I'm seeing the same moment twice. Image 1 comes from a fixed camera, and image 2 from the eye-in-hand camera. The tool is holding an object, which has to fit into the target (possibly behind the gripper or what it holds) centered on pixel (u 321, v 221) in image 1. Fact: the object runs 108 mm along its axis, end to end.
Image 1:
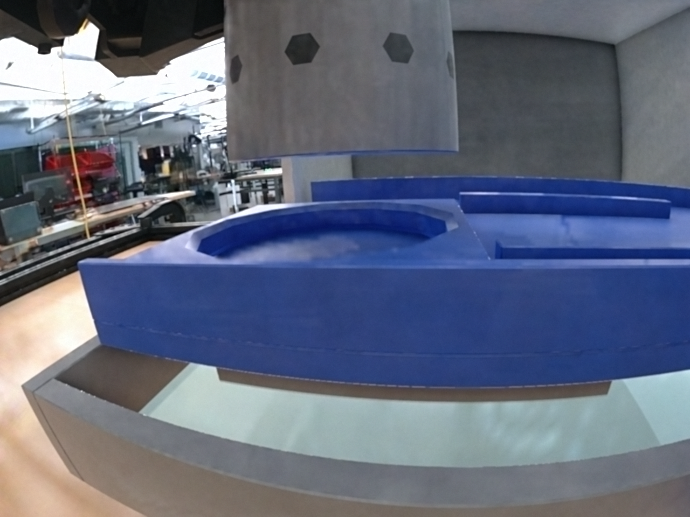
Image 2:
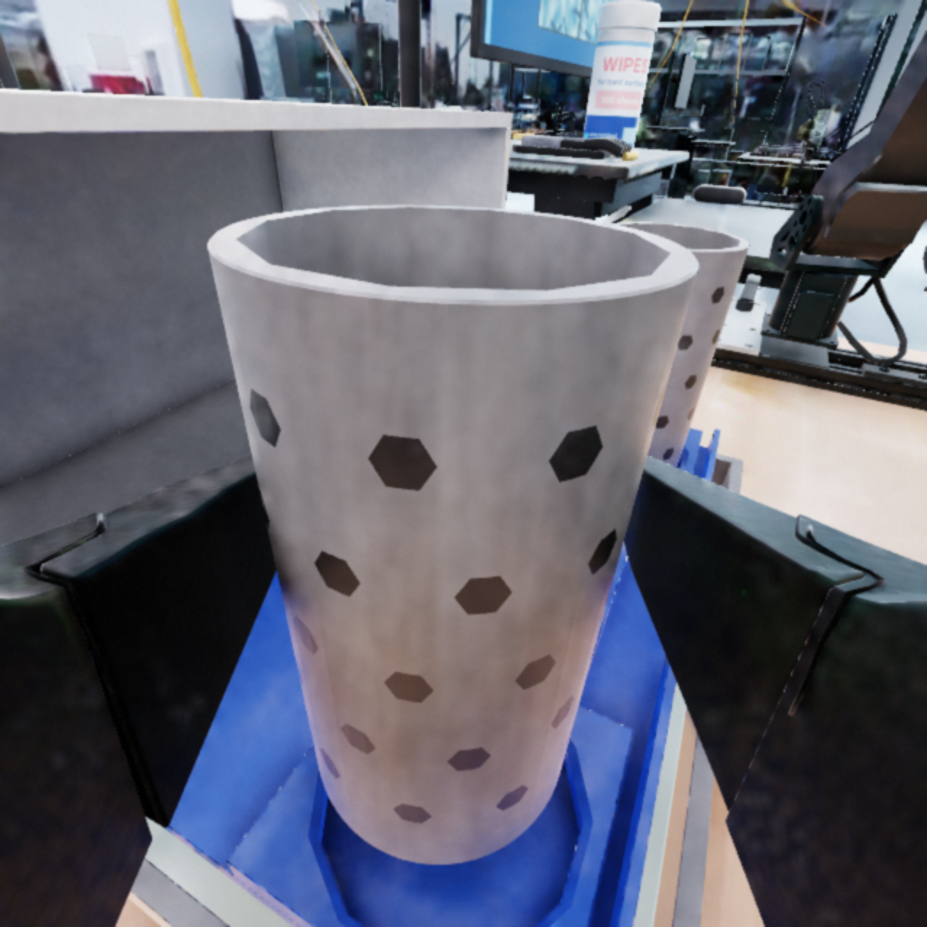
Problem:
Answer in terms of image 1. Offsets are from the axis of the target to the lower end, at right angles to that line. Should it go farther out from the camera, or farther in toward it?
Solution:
Farther in toward the camera, 4.5 mm.

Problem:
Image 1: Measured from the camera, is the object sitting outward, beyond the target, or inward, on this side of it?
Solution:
Outward

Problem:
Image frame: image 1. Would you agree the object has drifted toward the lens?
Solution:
No

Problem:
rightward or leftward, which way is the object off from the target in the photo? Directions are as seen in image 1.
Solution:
rightward
